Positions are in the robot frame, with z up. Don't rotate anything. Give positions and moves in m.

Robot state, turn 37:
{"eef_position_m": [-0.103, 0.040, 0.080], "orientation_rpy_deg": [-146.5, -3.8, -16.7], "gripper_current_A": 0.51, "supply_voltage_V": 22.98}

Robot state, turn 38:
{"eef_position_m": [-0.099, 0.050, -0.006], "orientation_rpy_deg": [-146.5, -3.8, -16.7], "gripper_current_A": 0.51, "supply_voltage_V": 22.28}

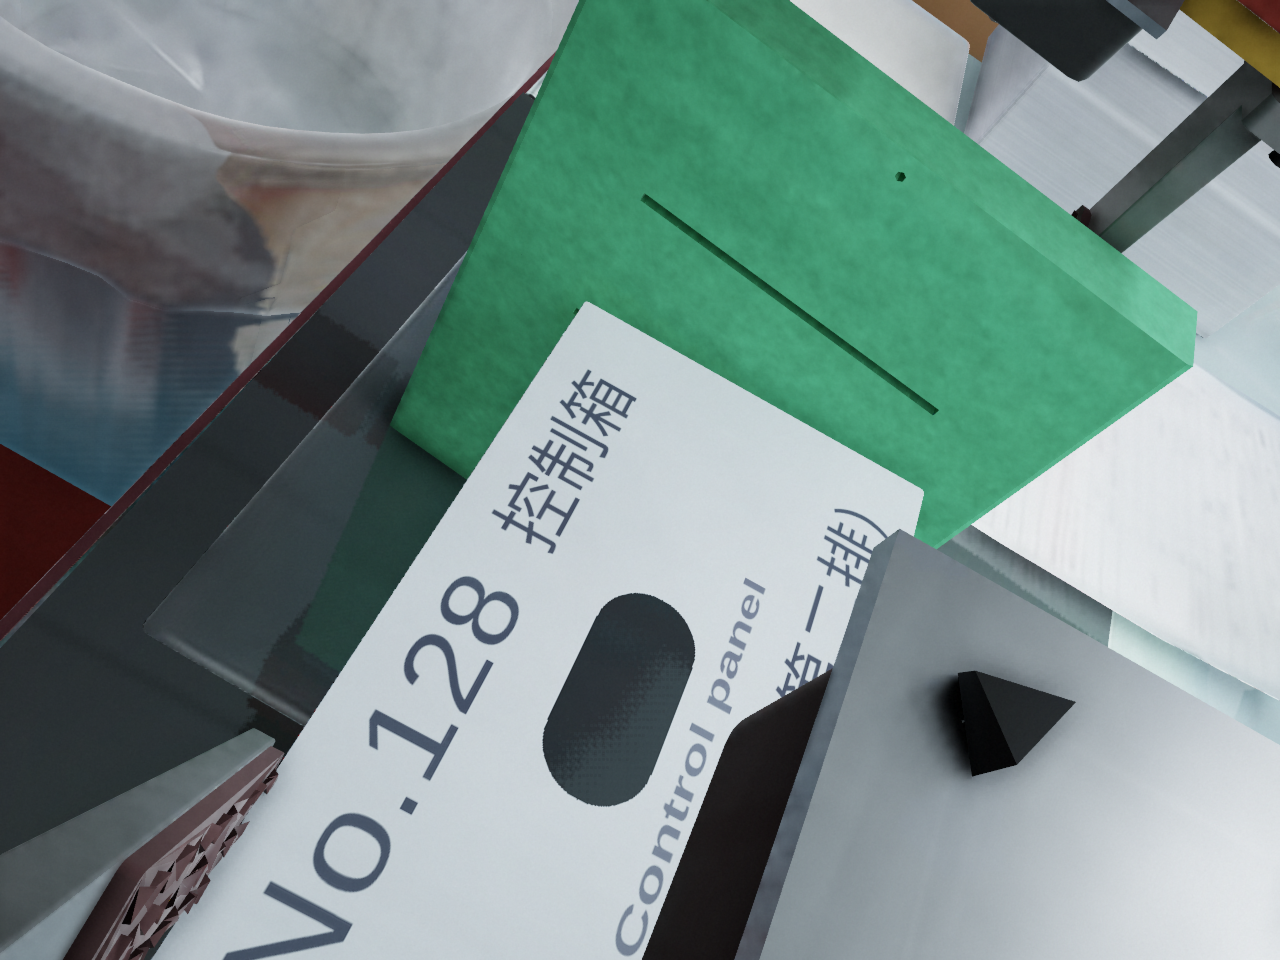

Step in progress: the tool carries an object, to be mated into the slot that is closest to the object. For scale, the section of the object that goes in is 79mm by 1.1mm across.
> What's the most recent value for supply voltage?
22.28 V
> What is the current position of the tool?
[-0.099, 0.050, -0.006]
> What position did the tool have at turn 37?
[-0.103, 0.040, 0.080]
